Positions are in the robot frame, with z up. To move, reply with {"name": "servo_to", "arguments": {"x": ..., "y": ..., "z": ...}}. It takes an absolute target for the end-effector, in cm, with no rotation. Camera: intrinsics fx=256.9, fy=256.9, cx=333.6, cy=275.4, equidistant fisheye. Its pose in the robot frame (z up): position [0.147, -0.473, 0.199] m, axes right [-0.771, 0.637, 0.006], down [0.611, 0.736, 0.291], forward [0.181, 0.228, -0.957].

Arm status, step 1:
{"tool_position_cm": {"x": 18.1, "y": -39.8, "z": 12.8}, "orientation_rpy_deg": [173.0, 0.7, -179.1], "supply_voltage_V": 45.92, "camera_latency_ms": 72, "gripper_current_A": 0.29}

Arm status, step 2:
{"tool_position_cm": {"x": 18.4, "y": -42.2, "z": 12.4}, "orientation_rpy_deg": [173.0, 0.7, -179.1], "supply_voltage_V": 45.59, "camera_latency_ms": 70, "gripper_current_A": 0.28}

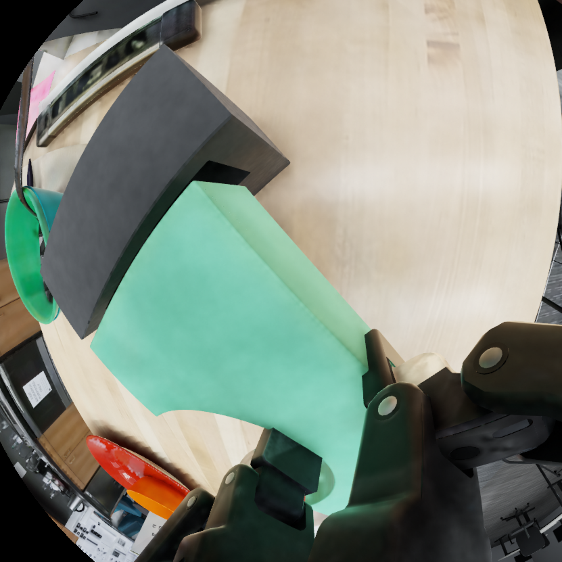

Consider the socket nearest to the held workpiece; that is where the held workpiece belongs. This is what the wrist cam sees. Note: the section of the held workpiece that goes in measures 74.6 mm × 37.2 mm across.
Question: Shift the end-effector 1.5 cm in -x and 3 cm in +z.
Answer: {"name": "servo_to", "arguments": {"x": 16.9, "y": -42.2, "z": 15.4}}
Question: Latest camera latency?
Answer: 70 ms
